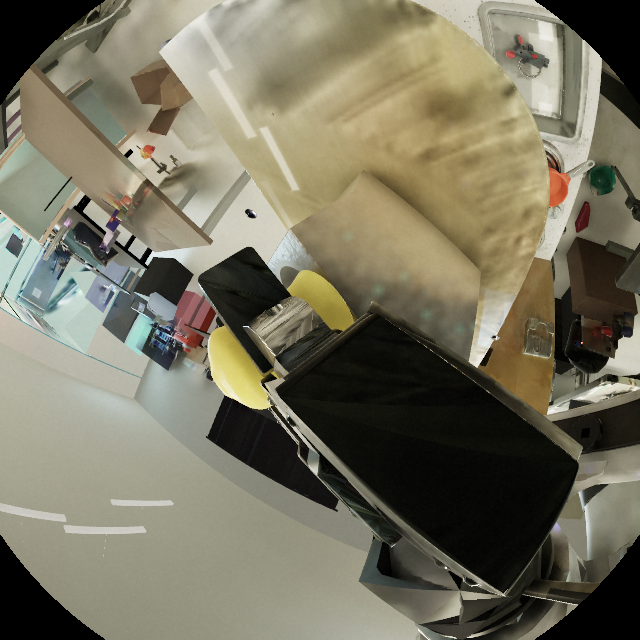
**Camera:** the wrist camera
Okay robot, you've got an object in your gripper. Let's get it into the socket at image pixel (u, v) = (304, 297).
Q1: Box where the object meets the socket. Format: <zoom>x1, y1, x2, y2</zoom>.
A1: <zoom>170, 140, 530, 500</zoom>
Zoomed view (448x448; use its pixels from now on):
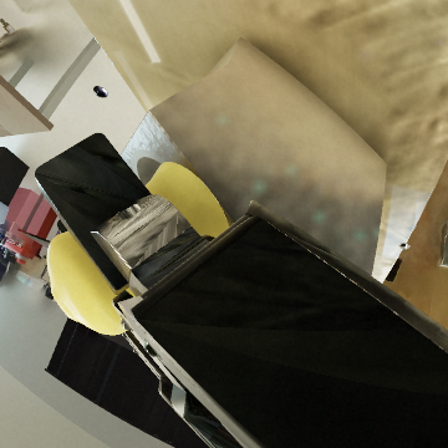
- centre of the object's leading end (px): (193, 208)
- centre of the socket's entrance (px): (167, 196)
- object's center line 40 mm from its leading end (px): (86, 286)
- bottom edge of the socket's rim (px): (197, 231)
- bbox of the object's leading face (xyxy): [158, 160, 232, 253]
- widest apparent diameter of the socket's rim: 93 px
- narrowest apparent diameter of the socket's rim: 34 px
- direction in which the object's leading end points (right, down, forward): [0.75, -0.55, 0.37]
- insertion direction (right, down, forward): [0.71, -0.62, 0.35]
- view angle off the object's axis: 66°
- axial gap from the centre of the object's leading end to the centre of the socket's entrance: 4.4 mm
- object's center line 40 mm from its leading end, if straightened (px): (93, 294)
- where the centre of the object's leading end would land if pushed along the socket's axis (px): (202, 200)
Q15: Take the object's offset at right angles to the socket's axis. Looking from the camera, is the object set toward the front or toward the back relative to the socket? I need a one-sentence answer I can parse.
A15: It is set toward the front.
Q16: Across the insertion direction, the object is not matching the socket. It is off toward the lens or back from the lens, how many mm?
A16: Toward the lens, 21.5 mm.
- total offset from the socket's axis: 23.3 mm
